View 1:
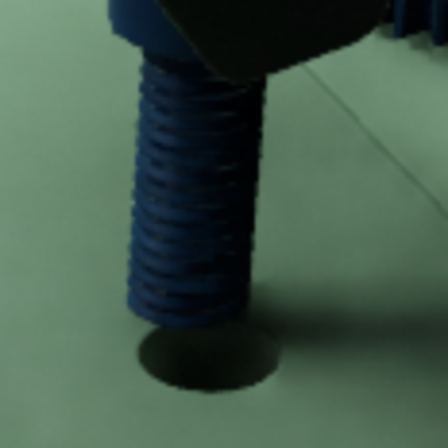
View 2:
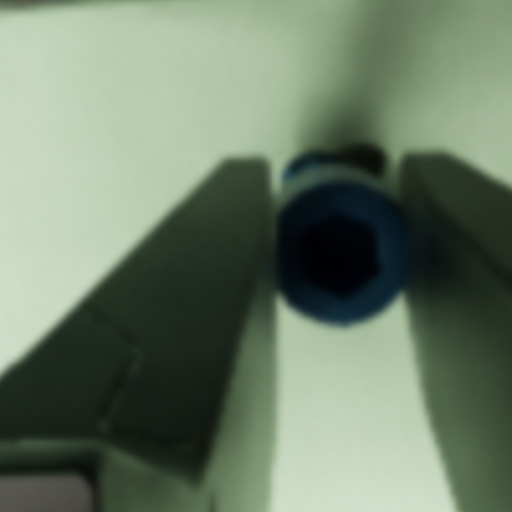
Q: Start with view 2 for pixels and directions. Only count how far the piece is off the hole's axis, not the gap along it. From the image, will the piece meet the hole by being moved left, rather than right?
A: No
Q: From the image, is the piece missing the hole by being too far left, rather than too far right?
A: Yes
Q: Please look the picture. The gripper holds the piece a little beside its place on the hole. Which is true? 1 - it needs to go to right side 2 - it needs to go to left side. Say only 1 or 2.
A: 1
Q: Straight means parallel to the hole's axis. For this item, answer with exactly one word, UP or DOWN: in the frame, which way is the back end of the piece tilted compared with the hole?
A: UP
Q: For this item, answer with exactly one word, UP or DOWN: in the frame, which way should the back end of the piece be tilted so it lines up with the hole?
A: DOWN
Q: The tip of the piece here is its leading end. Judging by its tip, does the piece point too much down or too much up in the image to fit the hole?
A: down
